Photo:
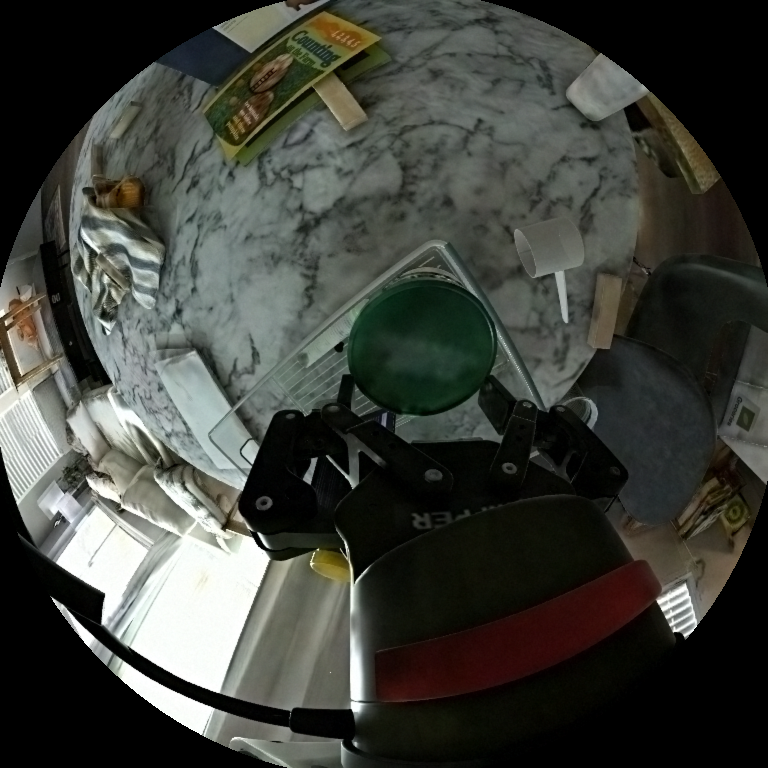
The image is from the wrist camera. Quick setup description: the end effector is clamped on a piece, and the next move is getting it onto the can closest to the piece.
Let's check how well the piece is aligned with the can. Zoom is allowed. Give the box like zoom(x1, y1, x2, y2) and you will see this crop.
zoom(290, 210, 550, 470)
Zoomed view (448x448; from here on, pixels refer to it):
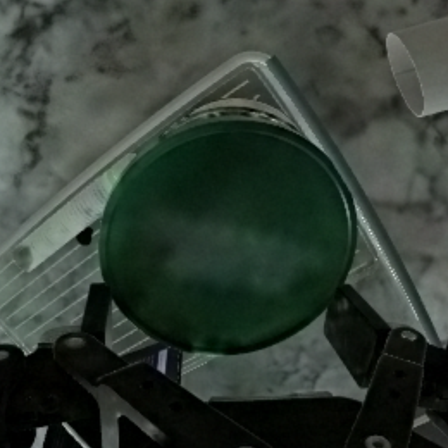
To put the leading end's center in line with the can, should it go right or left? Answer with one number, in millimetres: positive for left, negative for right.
0
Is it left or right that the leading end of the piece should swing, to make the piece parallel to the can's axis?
Right
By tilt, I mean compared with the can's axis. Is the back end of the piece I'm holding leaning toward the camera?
No.
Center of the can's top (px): (233,208)
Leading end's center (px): (230,245)
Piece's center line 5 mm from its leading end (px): (232,252)
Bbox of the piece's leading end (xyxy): [99, 116, 351, 346]
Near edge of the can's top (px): (243,105)
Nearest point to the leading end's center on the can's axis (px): (229,250)
